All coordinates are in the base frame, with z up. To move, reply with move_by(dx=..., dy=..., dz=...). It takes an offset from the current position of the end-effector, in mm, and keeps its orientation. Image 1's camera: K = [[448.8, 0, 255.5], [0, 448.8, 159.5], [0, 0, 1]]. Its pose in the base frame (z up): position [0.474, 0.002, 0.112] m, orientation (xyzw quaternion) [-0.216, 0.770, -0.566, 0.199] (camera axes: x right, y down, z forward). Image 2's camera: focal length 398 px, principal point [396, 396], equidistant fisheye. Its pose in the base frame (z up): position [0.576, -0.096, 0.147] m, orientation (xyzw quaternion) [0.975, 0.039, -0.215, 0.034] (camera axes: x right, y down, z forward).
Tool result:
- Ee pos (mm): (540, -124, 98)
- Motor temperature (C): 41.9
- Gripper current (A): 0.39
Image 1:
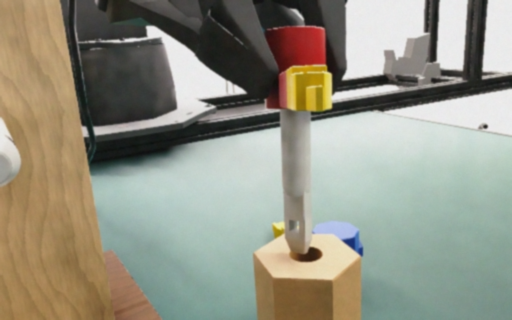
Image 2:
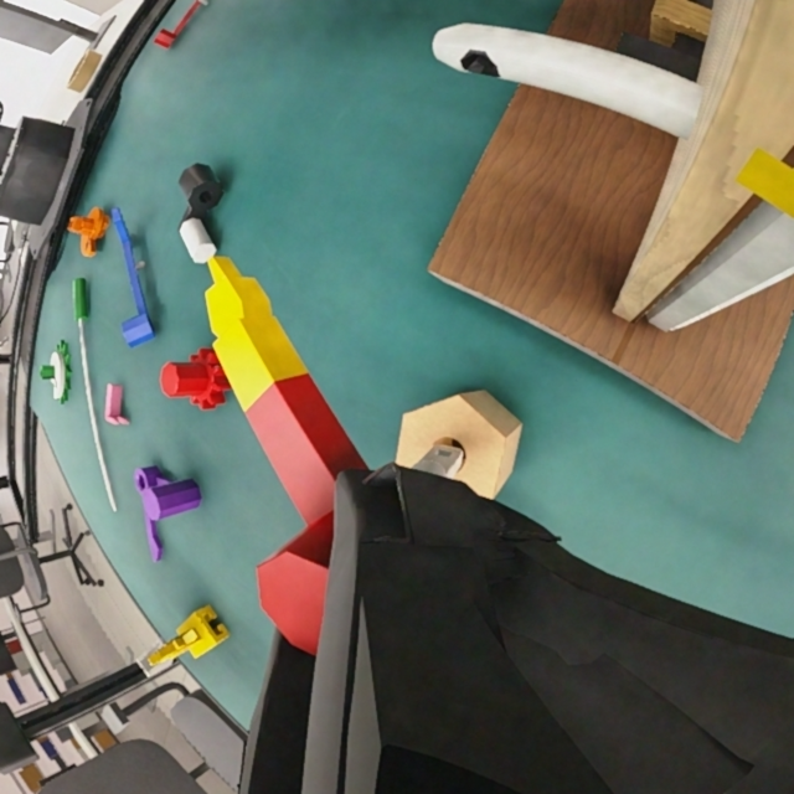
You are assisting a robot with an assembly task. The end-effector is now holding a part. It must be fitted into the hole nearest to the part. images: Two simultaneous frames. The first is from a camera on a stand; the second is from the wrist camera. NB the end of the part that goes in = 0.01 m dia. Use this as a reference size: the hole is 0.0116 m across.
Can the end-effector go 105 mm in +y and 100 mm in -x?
move_by(dx=-100, dy=105, dz=0)
